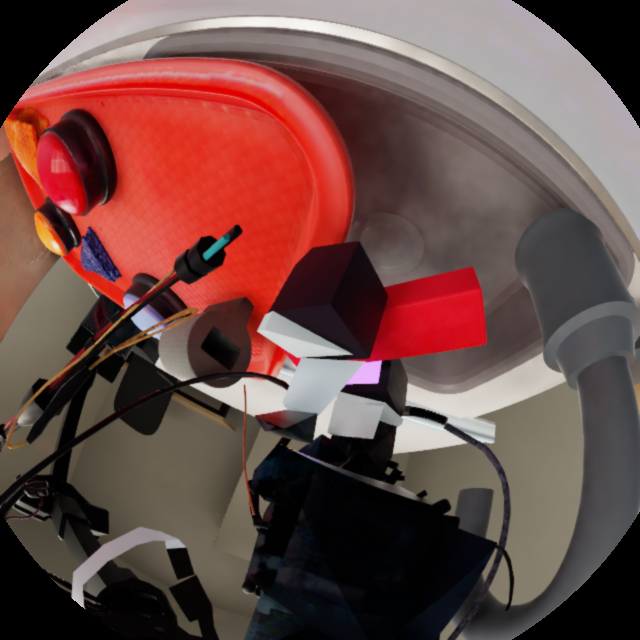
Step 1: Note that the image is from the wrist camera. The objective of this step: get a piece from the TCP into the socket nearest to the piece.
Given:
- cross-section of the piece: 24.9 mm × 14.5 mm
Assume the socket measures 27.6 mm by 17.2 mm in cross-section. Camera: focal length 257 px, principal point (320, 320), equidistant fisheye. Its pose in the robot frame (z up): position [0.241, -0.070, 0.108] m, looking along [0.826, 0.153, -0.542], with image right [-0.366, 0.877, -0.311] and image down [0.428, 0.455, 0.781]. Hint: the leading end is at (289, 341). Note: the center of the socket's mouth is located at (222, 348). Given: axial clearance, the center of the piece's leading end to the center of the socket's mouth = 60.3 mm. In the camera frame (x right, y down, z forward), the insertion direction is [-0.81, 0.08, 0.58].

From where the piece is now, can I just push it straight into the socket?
Not yet. Tilt the piece's tail end 6° toward the bottom of the picture and 4° toward the viewer, pivoting on its leading end. Roll it 9° anticlockwise, as seen from its tail end. Shift the piece 3 mm toward the bottom of the picture. Then guide it straight in.
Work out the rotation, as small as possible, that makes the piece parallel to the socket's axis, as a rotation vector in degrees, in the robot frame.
[4, 6, 0]
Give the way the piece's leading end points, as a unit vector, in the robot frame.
[0.81, -0.57, 0.12]
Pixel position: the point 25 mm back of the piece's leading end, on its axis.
(336, 333)
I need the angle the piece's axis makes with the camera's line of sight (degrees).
51
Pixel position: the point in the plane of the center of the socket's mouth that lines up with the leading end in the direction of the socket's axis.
(221, 344)
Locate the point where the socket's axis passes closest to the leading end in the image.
(290, 348)
